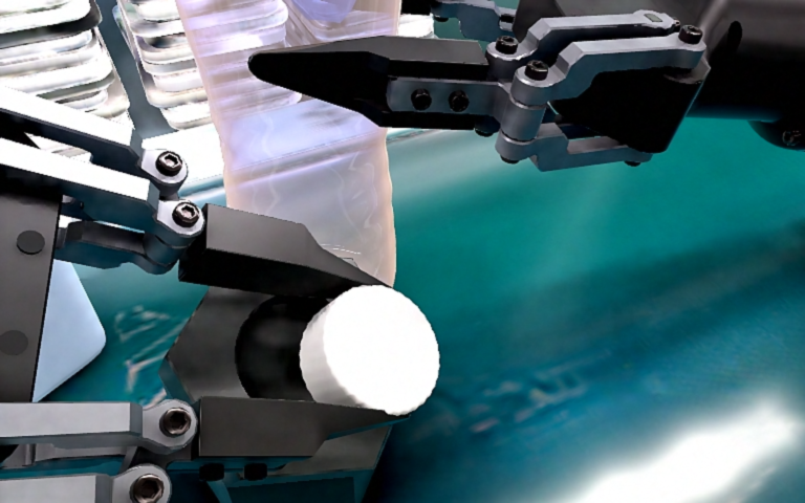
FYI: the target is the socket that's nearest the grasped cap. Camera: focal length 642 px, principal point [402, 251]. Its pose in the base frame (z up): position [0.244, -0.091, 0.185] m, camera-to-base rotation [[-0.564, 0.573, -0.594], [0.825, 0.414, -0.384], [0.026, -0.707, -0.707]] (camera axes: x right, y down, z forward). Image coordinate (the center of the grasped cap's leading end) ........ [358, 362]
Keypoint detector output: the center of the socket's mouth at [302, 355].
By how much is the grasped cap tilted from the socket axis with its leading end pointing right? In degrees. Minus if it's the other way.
-8
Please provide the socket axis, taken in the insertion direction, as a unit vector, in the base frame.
[0.00, -0.49, -0.87]
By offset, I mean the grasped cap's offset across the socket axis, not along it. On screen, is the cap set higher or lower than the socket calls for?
lower
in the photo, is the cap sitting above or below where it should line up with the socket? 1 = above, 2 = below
2
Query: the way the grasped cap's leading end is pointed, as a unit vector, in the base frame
[0.11, -0.56, -0.82]
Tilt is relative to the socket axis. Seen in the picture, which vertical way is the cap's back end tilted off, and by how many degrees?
Up, 2°
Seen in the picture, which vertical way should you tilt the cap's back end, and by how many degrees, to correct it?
Down, 2°
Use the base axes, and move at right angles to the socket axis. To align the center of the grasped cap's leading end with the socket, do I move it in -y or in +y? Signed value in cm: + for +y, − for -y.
-1.09
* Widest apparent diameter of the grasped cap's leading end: 130 px
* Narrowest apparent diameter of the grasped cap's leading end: 107 px
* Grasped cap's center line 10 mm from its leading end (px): [376, 352]
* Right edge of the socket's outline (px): [365, 364]
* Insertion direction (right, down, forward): [-0.43, 0.41, 0.80]
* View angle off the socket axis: 24 degrees
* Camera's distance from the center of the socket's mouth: 19.0 cm
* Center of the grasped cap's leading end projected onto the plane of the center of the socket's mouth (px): [347, 370]
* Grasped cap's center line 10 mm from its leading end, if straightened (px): [371, 352]
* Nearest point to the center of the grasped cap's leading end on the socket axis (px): [312, 347]
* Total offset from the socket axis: 1.42 cm
